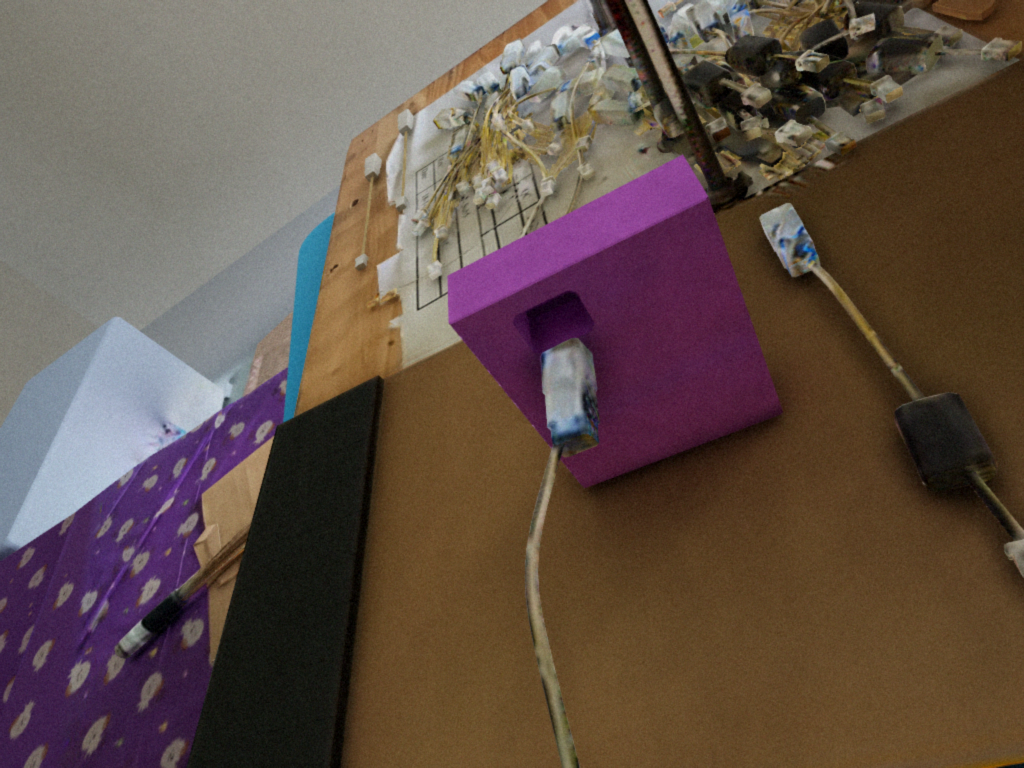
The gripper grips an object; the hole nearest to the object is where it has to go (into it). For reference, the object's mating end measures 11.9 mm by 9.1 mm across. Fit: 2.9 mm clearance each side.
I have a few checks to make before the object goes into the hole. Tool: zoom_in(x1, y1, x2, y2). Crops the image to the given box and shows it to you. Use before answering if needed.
zoom_in(430, 250, 670, 490)
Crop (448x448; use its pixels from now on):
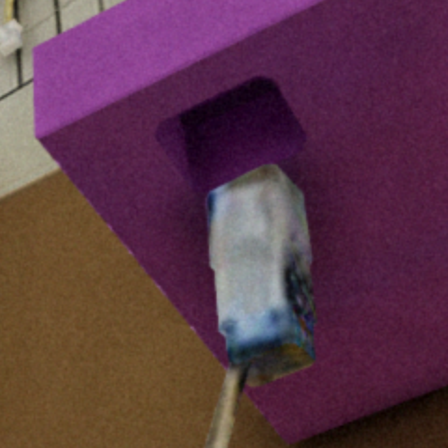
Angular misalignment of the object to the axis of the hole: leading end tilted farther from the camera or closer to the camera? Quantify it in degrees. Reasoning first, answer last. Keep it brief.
If it were straight, the object would be seen about 43° from end-on
It's seen about 46° from end-on
Its back end leans 46 - 43 = 3° farther from the camera, so its leading end points closer to the camera
Answer: Closer, 3°
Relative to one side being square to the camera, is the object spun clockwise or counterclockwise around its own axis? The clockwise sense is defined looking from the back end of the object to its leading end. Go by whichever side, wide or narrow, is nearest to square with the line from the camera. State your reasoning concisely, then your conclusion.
Across its leading end, its midline runs from (219, 209) to (288, 173)
Square to the camera, that would run from (212, 197) to (294, 186)
So it's rolled about 27° counterclockwise
Answer: Counterclockwise
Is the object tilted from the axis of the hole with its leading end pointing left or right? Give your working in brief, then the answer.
Leading end at (253, 192)
30 mm back along its center line: (278, 366)
If it were straight, that would be at (289, 356)
The difference has a component of 12.8 px left
At about 8.19 px/mm, that's 12.8 / 8.19 = 1.6 mm
Its back end leans asin(1.6 / 30) = 3° that way, so its leading end points right
Answer: Right
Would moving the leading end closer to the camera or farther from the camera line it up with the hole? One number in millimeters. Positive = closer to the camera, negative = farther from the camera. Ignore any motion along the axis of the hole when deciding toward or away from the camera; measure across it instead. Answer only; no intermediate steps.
9.5
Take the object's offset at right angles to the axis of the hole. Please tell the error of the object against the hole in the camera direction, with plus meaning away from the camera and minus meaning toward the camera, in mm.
+9.5 mm
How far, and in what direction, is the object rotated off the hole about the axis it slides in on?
8 degrees counterclockwise
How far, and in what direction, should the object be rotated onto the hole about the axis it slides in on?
8 degrees clockwise
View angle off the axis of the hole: 40°
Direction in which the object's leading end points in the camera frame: [-0.04, -0.75, 0.66]
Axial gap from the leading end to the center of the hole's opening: 1.3 mm
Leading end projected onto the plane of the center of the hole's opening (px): (252, 185)
